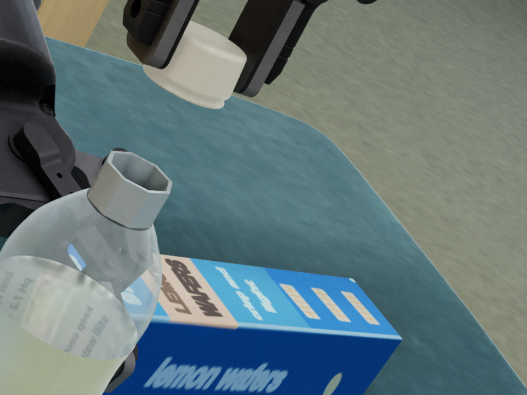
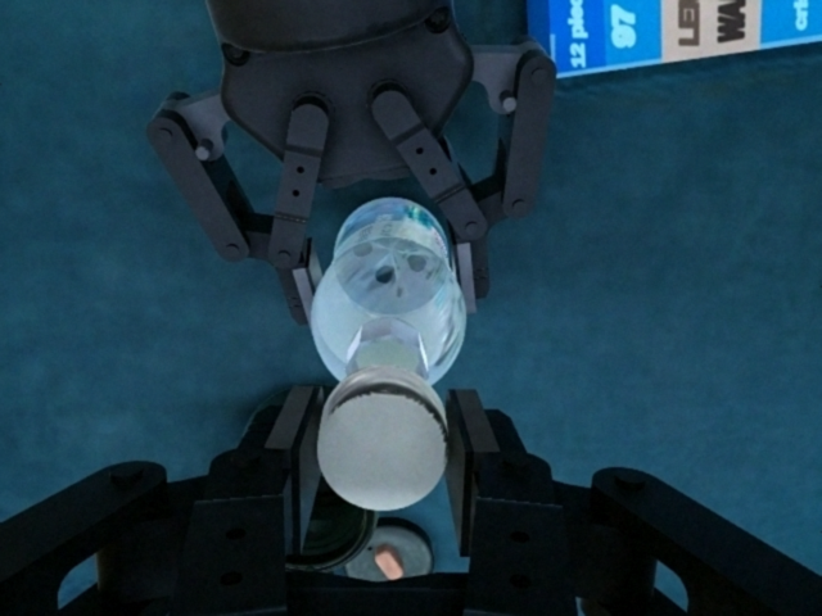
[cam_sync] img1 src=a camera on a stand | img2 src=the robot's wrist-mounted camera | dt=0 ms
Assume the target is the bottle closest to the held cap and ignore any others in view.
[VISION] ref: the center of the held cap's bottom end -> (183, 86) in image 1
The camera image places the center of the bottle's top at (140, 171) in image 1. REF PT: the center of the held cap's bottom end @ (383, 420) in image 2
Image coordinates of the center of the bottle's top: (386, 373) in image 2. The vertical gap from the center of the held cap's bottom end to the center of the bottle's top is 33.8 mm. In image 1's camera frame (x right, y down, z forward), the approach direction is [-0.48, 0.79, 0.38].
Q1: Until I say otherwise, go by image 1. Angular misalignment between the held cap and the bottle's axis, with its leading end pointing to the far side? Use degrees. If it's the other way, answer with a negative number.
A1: -6
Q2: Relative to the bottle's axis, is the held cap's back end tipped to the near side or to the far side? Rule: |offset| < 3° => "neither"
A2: Far side
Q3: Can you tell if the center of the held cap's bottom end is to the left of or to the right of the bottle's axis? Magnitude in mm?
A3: Left, 1.6 mm
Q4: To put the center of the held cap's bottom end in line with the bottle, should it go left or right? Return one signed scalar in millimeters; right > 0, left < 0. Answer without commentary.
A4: 1.6
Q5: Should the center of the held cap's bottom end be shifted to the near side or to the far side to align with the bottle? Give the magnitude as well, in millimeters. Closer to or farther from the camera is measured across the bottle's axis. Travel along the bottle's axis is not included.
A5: Near side, 2.1 mm
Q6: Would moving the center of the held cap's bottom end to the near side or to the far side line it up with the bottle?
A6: Near side
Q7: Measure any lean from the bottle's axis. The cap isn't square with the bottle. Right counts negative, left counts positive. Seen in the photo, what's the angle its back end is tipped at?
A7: 3°
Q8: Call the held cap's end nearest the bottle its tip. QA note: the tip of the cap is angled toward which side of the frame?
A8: Right
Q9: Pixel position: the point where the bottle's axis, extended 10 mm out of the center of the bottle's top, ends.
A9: (153, 148)
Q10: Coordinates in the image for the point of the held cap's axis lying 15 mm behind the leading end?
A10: (202, 47)
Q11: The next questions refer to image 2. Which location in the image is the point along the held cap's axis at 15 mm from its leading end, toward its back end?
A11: (383, 445)
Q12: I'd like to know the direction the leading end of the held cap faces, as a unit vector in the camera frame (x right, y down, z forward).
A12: [-0.03, -0.22, 0.98]
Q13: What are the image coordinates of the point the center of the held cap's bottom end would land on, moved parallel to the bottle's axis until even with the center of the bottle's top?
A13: (386, 365)
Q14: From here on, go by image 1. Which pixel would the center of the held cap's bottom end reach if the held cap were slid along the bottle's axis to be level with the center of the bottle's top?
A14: (137, 167)
